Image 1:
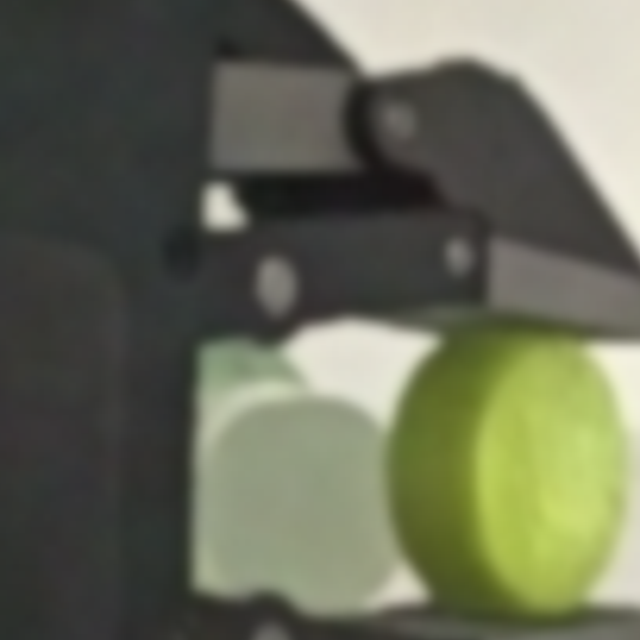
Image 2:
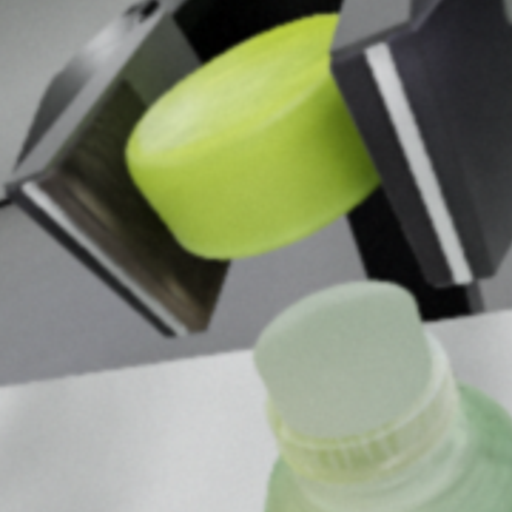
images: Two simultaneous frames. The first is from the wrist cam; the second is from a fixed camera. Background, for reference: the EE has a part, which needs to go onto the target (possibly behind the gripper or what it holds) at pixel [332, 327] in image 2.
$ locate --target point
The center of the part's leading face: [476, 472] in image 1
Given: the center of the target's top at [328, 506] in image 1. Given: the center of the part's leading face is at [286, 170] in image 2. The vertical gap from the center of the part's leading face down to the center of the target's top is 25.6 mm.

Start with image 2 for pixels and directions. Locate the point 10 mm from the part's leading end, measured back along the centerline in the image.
[245, 94]
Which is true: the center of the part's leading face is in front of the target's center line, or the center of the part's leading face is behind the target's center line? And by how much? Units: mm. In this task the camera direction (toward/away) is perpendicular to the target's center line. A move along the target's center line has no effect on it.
In front, 4 mm
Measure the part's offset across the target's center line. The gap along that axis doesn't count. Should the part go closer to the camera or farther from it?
Farther
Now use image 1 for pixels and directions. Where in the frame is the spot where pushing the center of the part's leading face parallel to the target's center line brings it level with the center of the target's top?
[348, 475]
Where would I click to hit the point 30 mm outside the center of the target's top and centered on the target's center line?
[479, 506]
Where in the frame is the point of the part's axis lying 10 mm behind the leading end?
[550, 473]
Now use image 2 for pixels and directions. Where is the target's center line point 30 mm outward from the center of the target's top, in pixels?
[255, 135]
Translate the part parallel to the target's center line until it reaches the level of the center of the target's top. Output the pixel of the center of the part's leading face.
[351, 337]
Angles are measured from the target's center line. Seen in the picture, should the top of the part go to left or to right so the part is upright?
right
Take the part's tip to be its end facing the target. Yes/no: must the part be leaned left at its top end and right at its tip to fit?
no
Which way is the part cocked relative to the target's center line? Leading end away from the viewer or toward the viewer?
Away
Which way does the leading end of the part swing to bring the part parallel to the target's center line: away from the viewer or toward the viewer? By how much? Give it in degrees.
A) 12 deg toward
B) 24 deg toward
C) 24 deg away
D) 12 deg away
A
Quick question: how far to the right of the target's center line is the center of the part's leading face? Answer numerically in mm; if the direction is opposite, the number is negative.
2
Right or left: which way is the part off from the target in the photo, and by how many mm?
Right, 2 mm
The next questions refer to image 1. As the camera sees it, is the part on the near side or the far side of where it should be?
the far side
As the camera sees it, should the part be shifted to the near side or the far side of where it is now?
the near side
